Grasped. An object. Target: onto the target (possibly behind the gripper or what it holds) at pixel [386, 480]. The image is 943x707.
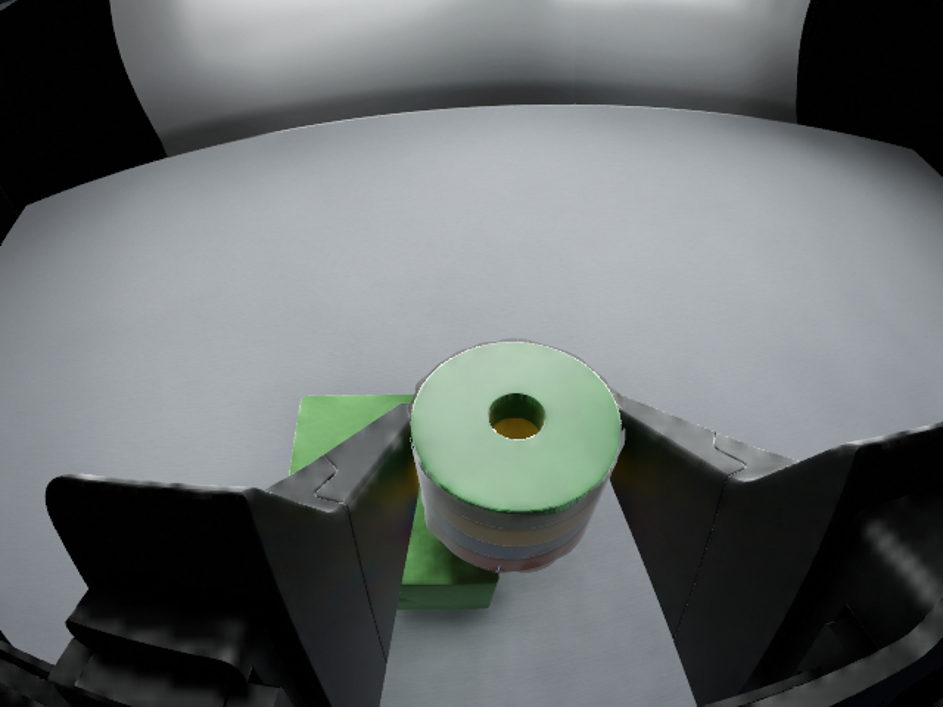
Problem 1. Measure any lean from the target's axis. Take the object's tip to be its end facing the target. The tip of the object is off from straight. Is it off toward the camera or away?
toward
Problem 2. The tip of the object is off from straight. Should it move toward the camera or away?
away
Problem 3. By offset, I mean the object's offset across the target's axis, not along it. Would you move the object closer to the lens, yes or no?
No
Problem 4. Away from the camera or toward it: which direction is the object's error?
Toward the camera.
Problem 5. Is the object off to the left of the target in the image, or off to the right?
It's off to the right.
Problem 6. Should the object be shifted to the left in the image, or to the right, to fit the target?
It should be shifted to the left.
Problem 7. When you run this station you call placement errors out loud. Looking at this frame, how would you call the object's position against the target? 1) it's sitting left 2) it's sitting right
2
